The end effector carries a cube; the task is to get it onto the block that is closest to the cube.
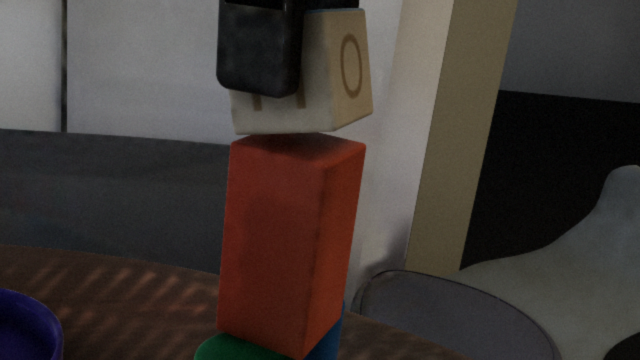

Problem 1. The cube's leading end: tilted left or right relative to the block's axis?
Right
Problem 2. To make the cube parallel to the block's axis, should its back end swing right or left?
Right
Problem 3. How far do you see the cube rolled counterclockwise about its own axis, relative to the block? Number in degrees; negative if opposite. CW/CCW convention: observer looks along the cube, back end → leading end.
1
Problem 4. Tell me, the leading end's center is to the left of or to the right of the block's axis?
Right
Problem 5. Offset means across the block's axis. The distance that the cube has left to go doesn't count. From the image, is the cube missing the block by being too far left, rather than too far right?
No
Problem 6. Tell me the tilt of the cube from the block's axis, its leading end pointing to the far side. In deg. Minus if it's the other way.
-7
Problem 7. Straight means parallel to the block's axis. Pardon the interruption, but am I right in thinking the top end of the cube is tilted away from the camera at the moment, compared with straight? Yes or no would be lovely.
Yes
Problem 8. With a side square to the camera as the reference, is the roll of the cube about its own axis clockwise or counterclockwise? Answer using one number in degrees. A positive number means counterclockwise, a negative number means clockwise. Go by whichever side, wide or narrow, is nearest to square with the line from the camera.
-26
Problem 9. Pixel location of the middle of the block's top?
x=301, y=142
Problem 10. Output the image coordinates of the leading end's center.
x=306, y=124
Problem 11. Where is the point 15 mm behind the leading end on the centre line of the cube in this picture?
x=300, y=71
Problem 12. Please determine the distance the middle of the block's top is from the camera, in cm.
18.8 cm
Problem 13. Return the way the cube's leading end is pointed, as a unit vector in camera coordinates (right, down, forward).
[0.10, 0.97, 0.22]
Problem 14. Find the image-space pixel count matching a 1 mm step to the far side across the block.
1.0
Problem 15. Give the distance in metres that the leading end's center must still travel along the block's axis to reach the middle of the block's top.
0.0048 m
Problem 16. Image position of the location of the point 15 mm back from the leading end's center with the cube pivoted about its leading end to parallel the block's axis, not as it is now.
x=312, y=72
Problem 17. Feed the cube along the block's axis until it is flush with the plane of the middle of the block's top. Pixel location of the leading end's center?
x=304, y=140
